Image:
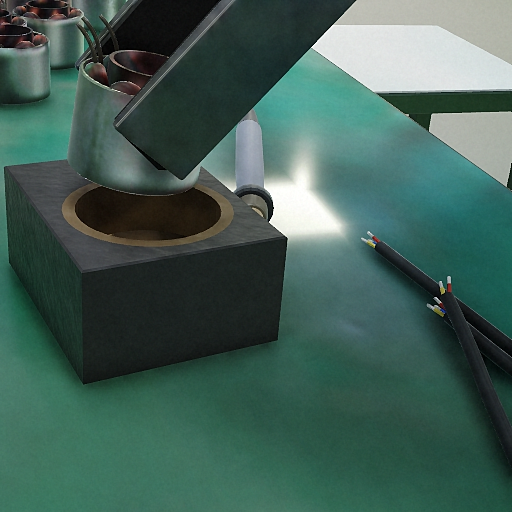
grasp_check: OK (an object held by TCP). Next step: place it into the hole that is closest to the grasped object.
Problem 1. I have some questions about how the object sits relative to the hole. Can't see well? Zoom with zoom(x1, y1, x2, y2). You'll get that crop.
zoom(0, 0, 310, 310)
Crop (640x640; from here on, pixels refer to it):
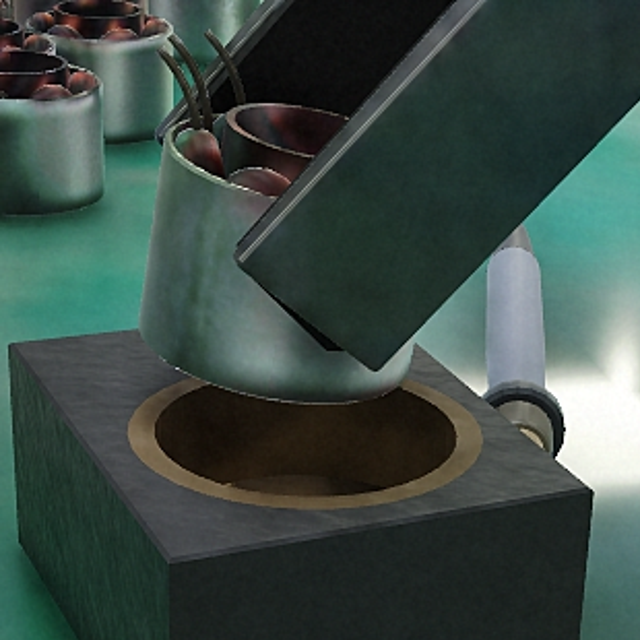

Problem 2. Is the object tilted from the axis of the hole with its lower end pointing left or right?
left

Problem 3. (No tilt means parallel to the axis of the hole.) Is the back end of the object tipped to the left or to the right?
right

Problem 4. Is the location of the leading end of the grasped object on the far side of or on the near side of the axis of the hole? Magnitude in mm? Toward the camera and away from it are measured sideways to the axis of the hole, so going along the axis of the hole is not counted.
9 mm to the far side

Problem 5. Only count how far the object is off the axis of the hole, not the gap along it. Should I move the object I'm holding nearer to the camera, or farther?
I should move it nearer.

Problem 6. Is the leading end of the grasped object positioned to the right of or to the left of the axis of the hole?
left

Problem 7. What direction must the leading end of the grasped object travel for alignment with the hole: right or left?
right

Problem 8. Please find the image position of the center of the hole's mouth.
(307, 430)

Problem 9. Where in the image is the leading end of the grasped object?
(274, 345)

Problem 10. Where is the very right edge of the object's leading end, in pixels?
(408, 368)

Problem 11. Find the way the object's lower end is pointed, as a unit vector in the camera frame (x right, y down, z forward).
[-0.22, 0.87, 0.44]

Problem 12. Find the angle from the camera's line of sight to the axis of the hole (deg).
66

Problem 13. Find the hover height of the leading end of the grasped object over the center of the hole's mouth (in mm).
11

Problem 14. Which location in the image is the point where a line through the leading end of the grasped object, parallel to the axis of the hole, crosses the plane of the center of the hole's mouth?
(274, 406)

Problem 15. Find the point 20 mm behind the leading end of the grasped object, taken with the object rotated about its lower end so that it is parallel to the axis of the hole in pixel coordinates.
(276, 230)
